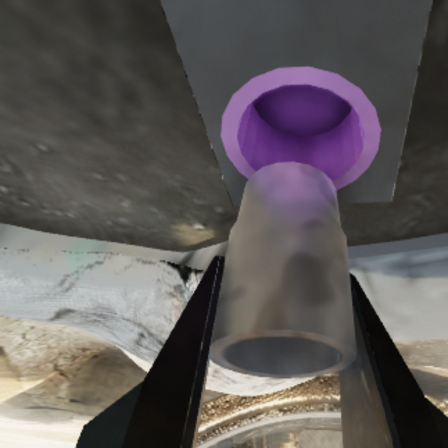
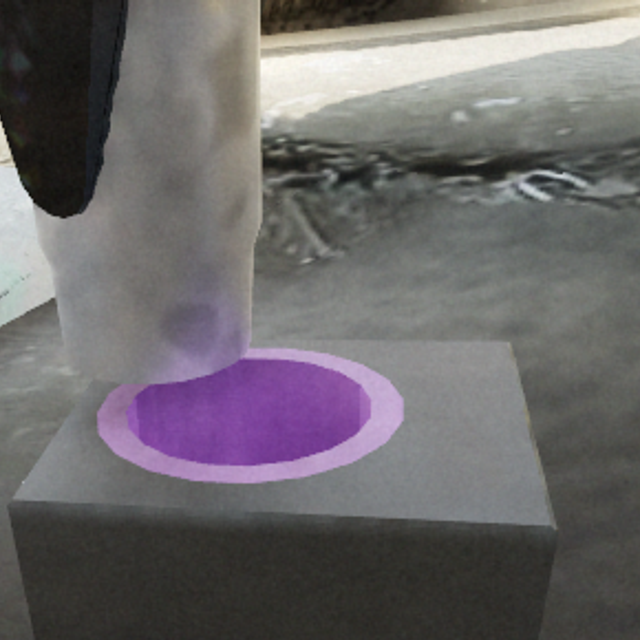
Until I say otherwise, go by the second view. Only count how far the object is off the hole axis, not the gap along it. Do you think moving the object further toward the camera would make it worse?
No
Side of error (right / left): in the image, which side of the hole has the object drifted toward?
Left
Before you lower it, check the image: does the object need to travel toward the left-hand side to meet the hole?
No
